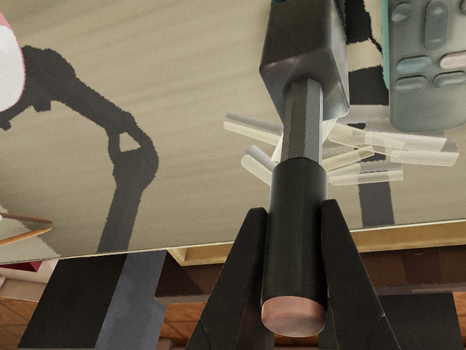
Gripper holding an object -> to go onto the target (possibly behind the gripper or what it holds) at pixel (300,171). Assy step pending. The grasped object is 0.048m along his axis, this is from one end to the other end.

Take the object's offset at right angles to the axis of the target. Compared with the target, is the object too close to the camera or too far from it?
Too far
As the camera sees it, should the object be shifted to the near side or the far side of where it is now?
the near side
